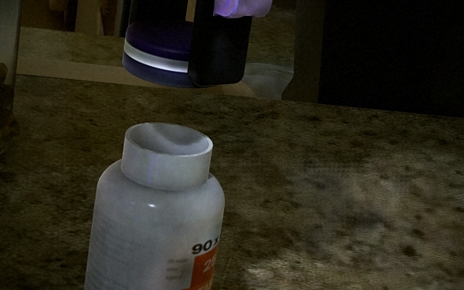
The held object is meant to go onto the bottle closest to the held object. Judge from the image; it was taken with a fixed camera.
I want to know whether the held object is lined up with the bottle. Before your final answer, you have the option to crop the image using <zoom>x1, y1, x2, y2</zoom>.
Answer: <zoom>70, 0, 280, 210</zoom>
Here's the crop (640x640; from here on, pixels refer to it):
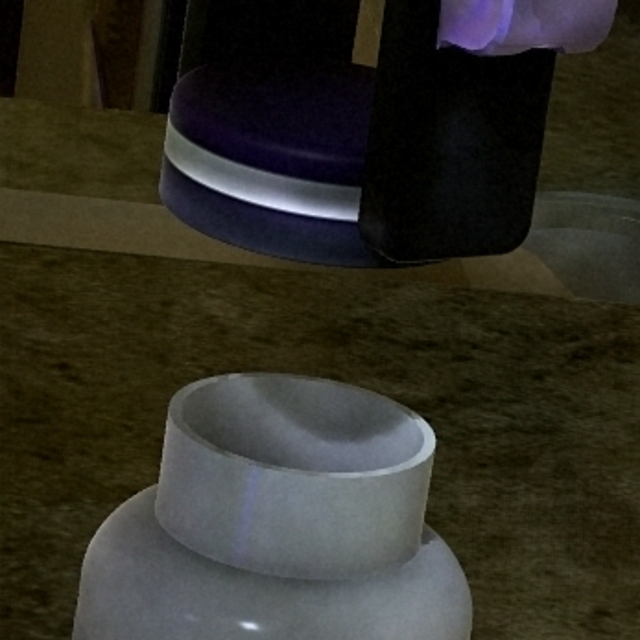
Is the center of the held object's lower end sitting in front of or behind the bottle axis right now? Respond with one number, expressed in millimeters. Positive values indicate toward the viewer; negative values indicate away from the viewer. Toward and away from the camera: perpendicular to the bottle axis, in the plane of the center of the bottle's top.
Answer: 1
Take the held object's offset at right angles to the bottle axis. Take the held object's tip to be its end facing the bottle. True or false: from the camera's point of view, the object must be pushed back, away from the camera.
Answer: True
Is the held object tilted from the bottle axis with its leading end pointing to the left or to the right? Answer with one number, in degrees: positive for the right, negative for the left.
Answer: 0
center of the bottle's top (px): [302, 423]
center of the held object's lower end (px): [320, 213]
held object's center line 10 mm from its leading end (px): [331, 136]
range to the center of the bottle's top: 45.1 cm
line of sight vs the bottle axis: 68°
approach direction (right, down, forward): [-0.15, 0.92, 0.36]
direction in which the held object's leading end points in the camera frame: [-0.15, 0.92, 0.37]
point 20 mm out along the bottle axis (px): [324, 275]
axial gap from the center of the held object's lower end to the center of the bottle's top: 28 mm
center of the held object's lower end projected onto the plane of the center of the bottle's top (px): [290, 425]
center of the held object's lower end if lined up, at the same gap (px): [333, 212]
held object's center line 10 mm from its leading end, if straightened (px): [331, 136]
